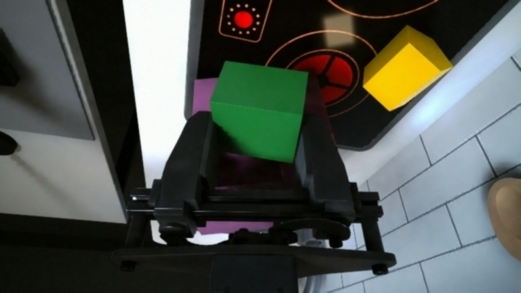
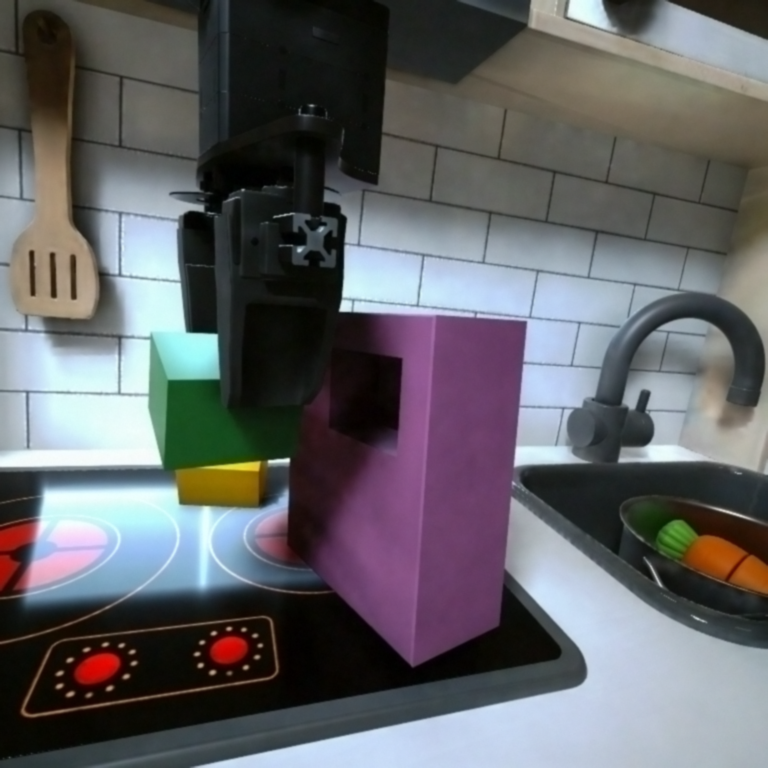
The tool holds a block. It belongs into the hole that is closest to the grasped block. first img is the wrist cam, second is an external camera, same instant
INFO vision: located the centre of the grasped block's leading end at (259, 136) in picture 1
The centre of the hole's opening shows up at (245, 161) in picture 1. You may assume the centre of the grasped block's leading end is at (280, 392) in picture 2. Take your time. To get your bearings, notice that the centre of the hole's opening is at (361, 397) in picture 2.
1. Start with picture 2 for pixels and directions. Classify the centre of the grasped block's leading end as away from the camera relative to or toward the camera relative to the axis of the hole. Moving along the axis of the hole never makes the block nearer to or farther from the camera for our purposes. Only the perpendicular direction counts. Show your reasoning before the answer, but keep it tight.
Picture 2: leading end at (280, 392), hole at (361, 397)
Picture 1: leading end at (259, 136), hole at (245, 161)
Let g be the gap along the axis, d the offset away from picture 2's camera, and s the offset downward in picture 2
s ≈ -2.9 mm
In picture 2 it looks 25.9 mm out along the axis: 0.84 g + 0.54 d + 0.01 s = 25.9
In picture 1 it looks 9.5 mm across the axis (right is positive): 1.0 d - 0.09 s = 9.5
Solving: g = 24.9 mm, d = 9.2 mm
Answer: Away
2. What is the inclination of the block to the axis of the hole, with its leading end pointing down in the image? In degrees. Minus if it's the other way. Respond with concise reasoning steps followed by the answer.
Leading end at (280, 392)
30 mm back along its center line: (181, 395)
If it were straight, that would be at (182, 397)
The difference has a component of 2.2 px up in the image
At about 3.46 px/mm, that's 2.2 / 3.46 = 0.6 mm
Its back end leans asin(0.6 / 30) = 1° that way, so its leading end points down in the image
Answer: 1
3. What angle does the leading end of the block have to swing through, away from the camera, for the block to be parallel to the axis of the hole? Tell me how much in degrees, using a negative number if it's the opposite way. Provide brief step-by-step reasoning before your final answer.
Leading end at (280, 392)
30 mm back along its center line: (181, 395)
If it were straight, that would be at (182, 397)
The difference has a component of 1.6 px away from the camera
At about 0.82 px/mm, that's 1.6 / 0.82 = 2.0 mm
Its back end leans asin(2.0 / 30) = 4° that way, so its leading end points toward the camera
Answer: 4
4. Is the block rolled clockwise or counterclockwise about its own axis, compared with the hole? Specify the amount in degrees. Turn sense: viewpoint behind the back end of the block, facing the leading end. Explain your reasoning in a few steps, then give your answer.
Across its leading end, its midline runs from (276, 428) to (285, 355)
Matched to the hole, that would run from (279, 431) to (282, 352)
So it's rolled about 15° clockwise
Answer: Clockwise, 15°
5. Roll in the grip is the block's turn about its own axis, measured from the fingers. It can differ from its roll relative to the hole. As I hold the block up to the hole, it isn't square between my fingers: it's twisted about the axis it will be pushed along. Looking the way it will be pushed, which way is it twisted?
Clockwise
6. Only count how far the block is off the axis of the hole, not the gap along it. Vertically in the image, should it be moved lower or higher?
Lower
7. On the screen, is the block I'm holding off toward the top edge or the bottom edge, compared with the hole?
top
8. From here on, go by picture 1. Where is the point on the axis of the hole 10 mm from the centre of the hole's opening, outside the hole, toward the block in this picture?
(244, 152)
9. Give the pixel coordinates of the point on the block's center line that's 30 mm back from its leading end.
(260, 97)
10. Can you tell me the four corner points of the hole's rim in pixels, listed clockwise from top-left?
(210, 144), (278, 137), (284, 180), (210, 187)
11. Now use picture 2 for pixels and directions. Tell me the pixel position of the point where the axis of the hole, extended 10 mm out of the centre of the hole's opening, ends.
(335, 398)
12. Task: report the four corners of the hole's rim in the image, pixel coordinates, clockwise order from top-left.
(331, 347), (402, 358), (396, 457), (328, 427)
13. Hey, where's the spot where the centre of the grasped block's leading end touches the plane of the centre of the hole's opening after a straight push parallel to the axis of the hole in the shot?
(346, 389)
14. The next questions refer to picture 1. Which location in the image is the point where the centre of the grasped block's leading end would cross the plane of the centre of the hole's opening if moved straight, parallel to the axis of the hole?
(261, 161)
